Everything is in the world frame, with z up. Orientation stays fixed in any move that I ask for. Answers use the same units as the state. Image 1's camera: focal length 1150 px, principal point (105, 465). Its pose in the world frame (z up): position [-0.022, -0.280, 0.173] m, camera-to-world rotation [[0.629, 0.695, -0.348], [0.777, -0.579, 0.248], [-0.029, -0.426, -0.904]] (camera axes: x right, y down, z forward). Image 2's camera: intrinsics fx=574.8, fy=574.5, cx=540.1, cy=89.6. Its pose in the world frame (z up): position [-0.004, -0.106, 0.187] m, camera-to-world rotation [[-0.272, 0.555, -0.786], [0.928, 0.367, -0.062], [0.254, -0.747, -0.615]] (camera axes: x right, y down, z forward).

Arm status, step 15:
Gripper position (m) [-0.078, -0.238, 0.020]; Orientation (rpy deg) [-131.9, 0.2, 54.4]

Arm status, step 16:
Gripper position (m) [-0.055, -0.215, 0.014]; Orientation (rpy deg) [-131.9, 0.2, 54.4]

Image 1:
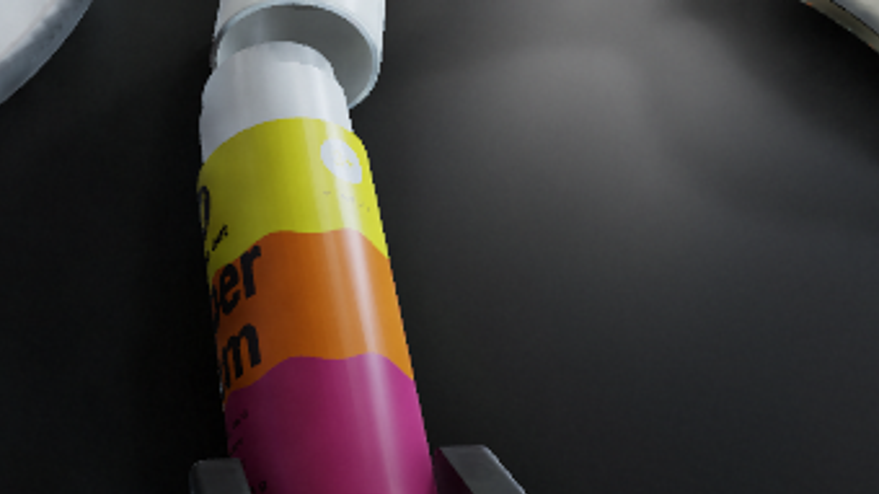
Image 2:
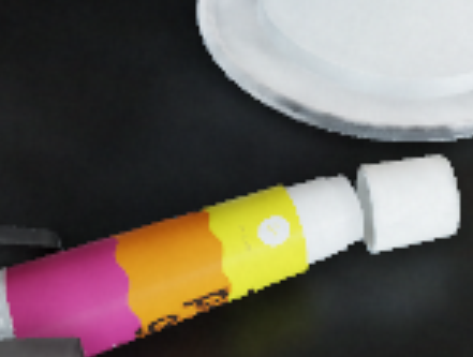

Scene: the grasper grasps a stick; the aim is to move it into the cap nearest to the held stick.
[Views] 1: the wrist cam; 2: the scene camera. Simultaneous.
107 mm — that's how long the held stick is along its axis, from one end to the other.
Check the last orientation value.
[-131.9, 0.2, 54.4]
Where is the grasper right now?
[-0.055, -0.215, 0.014]
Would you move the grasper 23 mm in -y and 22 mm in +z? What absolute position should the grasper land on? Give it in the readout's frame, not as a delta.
[-0.055, -0.238, 0.036]
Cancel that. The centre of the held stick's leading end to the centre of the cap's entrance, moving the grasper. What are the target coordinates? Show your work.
Now at [-0.055, -0.215, 0.014]
Move by [0.000, 0.006, 0.003]
x: -0.055 + 0.000 = -0.055
y: -0.215 + 0.006 = -0.209
z: 0.014 + 0.003 = 0.017
=> [-0.055, -0.209, 0.017]
